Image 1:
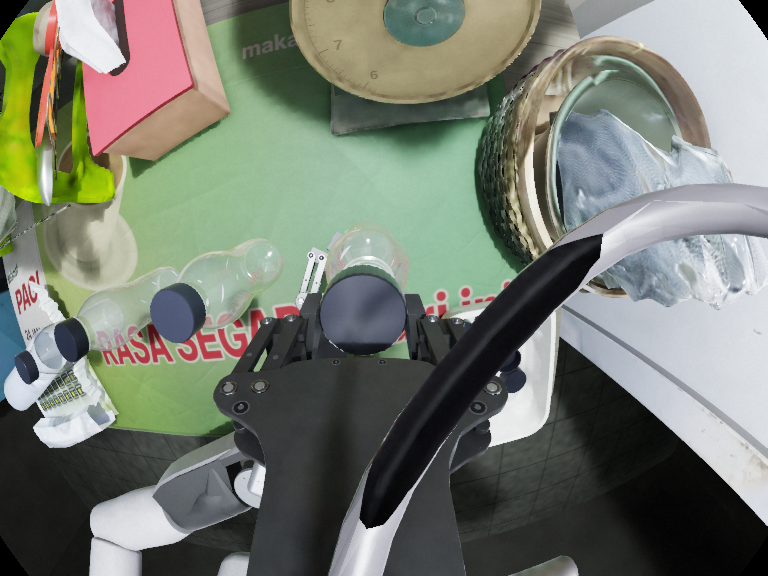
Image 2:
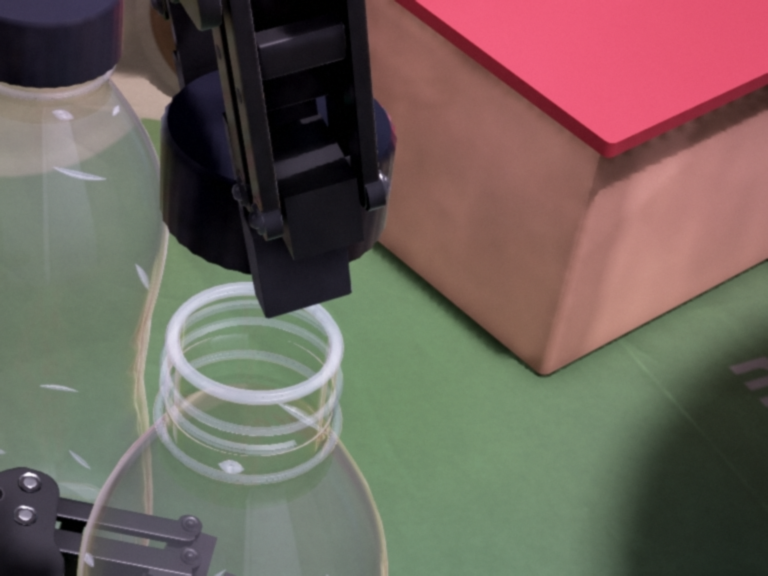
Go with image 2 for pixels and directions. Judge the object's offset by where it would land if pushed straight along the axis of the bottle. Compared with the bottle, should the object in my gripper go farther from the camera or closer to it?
It should go closer to the camera.

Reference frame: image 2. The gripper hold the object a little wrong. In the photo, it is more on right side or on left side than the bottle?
Right side
